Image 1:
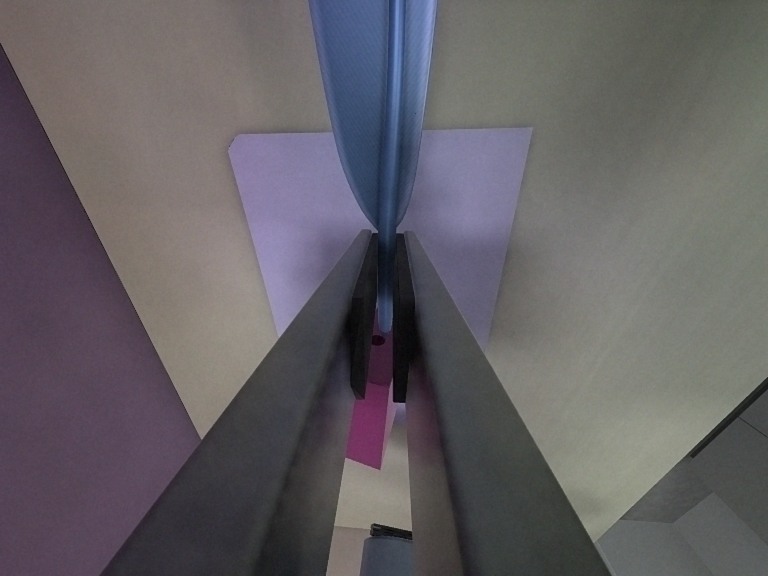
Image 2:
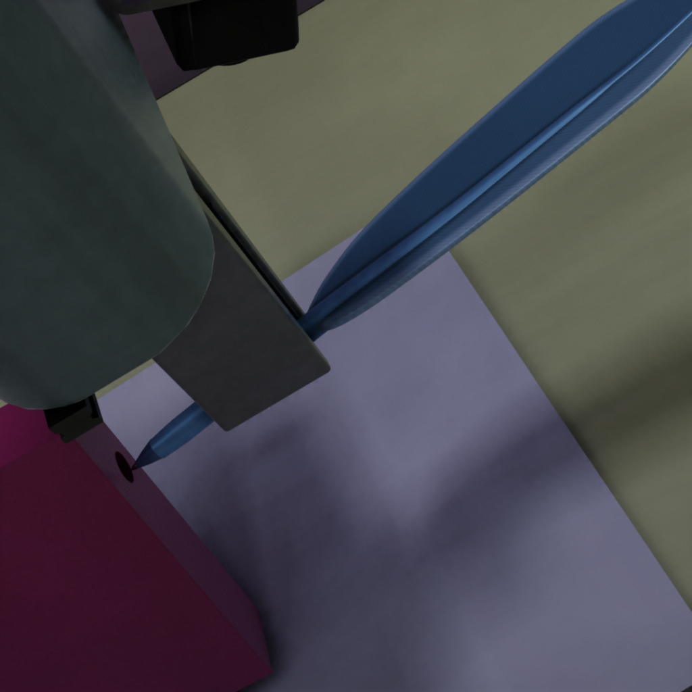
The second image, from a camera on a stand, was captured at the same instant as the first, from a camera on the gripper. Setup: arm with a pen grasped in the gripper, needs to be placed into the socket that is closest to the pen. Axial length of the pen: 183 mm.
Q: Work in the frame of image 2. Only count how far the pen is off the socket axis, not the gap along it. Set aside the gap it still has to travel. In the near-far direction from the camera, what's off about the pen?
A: It's too near the camera.

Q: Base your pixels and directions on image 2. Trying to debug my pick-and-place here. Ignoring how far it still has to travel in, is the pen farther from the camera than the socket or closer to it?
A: Closer

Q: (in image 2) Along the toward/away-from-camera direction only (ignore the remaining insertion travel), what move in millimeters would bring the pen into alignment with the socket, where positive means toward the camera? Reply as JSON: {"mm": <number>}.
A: {"mm": -4.6}

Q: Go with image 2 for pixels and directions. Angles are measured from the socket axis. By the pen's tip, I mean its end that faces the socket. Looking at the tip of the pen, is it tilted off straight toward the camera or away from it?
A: Away

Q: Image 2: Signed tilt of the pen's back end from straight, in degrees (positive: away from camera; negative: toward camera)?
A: -7°

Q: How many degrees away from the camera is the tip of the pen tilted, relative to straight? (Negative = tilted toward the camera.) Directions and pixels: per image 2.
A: 7°

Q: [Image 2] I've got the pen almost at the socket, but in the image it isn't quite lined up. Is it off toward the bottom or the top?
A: bottom

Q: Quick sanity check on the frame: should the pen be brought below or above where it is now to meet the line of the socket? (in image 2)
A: Above

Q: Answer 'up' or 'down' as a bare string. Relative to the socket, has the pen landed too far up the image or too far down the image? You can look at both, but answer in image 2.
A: down

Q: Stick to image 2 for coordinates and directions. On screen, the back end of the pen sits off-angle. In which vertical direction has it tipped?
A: Up

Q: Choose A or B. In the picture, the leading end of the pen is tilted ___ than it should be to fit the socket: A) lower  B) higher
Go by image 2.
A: A
